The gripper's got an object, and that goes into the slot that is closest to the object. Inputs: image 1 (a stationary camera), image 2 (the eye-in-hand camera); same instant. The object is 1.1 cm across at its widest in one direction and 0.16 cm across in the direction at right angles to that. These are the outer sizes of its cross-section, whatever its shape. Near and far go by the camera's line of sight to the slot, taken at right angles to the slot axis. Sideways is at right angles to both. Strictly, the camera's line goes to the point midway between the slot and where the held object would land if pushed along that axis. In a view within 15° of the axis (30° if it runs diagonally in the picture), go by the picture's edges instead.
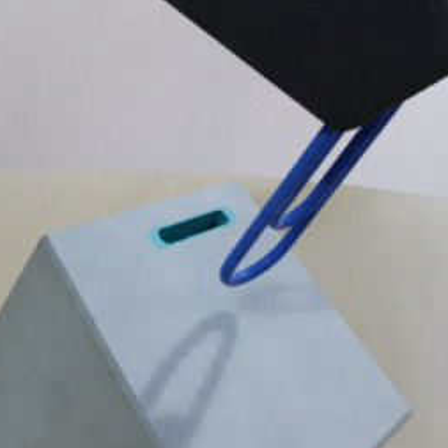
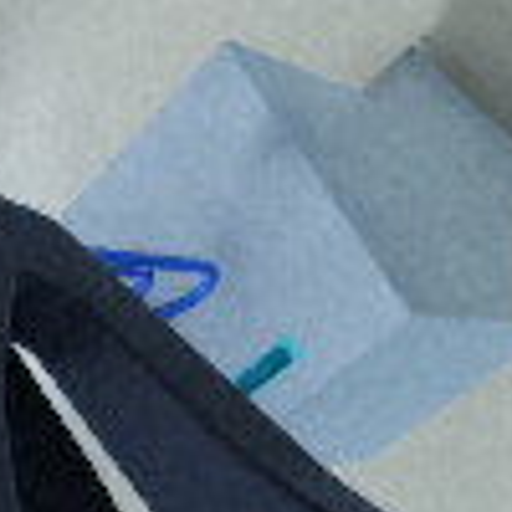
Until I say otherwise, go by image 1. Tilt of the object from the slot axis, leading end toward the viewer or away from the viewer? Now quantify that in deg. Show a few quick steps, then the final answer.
If it were straight, the object would be seen about 47° from end-on
It's seen about 48° from end-on
Its rear end leans 48 - 47 = 1° away from the viewer, so its leading end points toward the viewer
=> Toward, 1°
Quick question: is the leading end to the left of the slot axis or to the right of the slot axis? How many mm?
Right, 8.3 mm
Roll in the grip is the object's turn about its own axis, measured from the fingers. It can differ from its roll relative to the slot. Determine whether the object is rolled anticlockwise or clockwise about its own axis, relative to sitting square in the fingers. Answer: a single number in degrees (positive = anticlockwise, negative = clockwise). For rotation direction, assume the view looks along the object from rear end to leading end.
-12
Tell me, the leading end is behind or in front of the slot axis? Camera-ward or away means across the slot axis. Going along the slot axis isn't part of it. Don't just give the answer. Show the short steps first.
Image 1: leading end at (238, 281), slot at (195, 226)
Image 2: leading end at (202, 294), slot at (248, 382)
Let g be the gap along the axis, d the offset away from image 1's camera, and s the offset to the right in image 1
s ≈ 8.3 mm
In image 1 it looks -2.2 mm out along the axis: 0.75 g + 0.66 d - 0.04 s = -2.2
In image 2 it looks -9.4 mm across the axis (down is positive): 0.82 d - 0.57 s = -9.4
Solving: g = 2.5 mm, d = -5.7 mm
=> In front
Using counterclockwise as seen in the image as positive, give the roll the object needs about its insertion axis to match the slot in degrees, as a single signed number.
3
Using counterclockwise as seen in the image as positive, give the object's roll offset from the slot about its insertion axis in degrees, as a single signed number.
-3
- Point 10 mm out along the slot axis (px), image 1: (232, 172)
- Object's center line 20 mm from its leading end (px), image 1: (327, 163)
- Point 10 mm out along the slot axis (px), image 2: (190, 384)
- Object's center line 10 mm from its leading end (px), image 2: (141, 290)
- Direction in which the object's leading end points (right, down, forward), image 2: [0.68, 0.08, 0.73]
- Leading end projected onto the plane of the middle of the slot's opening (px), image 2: (216, 295)
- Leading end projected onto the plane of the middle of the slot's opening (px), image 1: (228, 295)
